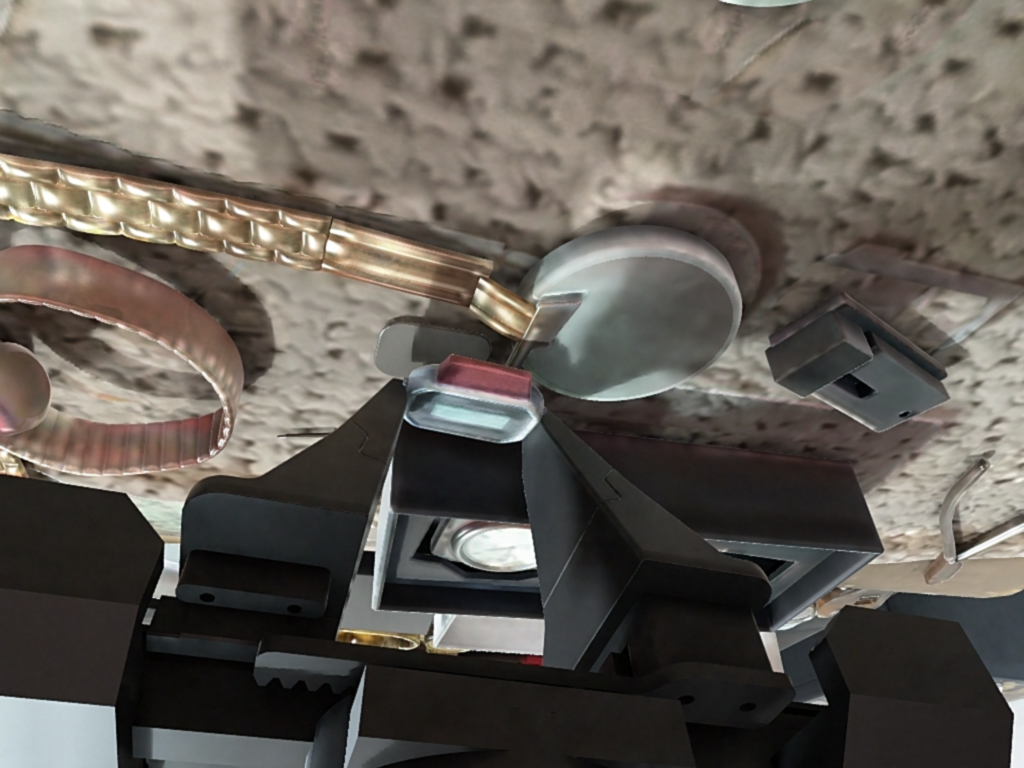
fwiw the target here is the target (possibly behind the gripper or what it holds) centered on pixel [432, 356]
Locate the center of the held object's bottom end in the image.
(472, 392)
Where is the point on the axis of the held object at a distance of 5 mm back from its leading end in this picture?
(470, 409)
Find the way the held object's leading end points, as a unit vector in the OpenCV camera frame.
[0.09, -0.89, 0.44]
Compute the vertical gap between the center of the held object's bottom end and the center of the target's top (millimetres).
10.2 mm
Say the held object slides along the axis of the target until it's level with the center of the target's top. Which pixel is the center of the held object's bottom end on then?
(472, 362)
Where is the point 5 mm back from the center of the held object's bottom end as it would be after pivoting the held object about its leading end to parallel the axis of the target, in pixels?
(473, 408)
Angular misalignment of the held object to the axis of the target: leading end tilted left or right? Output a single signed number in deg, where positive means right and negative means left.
7
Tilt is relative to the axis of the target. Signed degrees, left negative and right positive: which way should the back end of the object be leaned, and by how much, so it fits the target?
+7°
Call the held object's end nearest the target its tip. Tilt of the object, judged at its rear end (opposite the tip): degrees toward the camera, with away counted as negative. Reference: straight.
-12°
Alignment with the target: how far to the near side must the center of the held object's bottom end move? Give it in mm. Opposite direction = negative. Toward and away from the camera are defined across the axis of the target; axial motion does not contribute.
2.4
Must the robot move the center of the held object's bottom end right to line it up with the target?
No
